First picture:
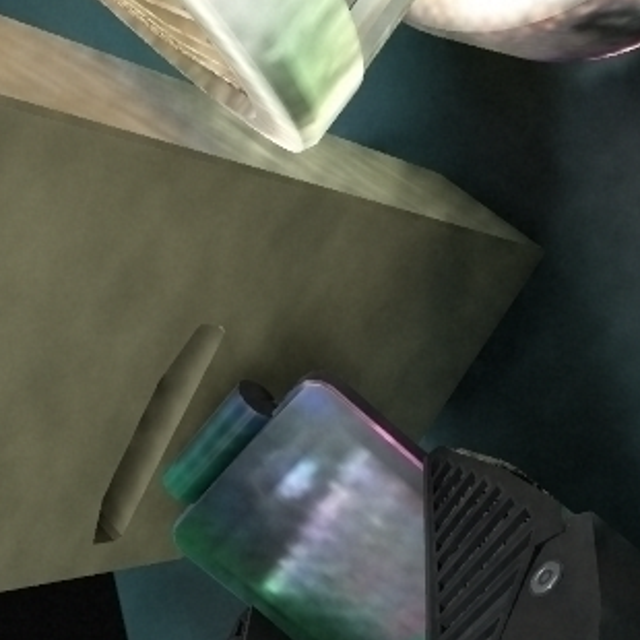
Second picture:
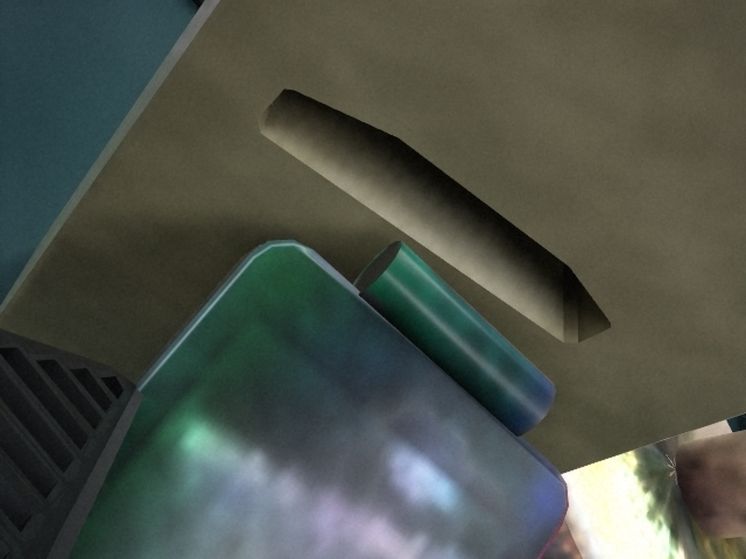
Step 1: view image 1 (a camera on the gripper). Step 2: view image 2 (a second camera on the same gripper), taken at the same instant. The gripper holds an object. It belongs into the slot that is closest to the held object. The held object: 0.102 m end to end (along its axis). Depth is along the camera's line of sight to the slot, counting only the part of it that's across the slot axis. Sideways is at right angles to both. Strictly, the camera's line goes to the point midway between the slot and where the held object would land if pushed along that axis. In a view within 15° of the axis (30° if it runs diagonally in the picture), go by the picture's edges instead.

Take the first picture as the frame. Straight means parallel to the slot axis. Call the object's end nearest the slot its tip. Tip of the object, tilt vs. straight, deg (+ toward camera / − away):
33.2°

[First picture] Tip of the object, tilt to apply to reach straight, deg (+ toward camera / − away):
-33.2°

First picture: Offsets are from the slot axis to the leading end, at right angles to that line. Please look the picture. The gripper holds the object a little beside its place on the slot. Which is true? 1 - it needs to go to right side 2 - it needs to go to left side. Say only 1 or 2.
2

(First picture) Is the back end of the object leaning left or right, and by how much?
Right, 7.1°
